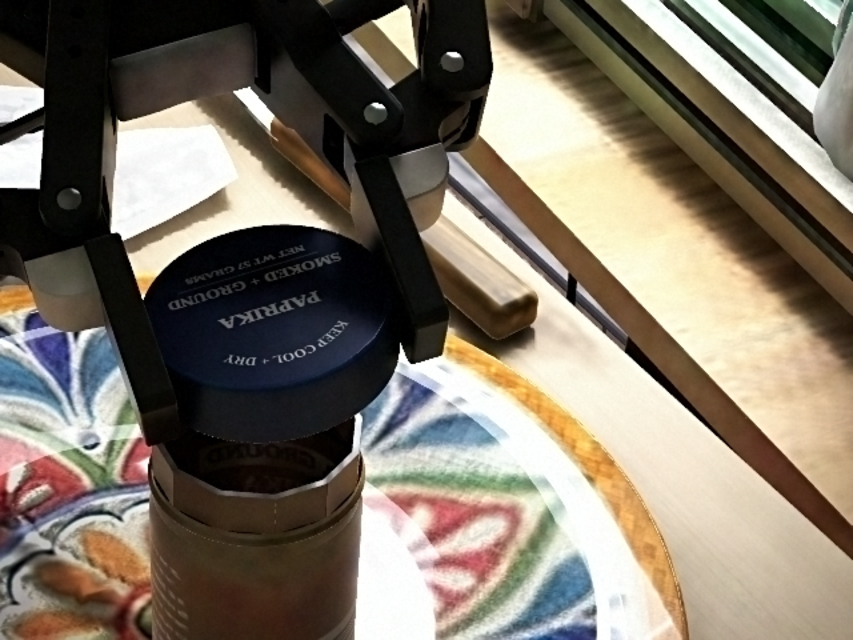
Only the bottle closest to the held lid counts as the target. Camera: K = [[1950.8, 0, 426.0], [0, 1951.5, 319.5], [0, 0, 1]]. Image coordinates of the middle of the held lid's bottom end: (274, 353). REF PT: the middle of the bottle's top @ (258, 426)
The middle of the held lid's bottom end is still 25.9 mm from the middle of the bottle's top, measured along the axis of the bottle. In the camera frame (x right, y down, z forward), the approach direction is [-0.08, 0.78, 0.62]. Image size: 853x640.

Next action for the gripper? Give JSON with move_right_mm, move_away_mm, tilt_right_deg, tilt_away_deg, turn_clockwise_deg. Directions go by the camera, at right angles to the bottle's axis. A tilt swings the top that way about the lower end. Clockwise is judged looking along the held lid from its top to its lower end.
{"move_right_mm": -2.8, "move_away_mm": 7.0, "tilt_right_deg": 8, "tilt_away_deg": 3, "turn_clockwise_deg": 0}

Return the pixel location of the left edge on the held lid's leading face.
(148, 362)

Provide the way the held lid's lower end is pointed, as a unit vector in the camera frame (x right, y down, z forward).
[0.07, 0.75, 0.66]

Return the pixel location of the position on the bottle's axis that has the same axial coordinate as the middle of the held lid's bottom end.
(261, 331)

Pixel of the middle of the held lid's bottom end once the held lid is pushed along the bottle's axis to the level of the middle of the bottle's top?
(270, 449)
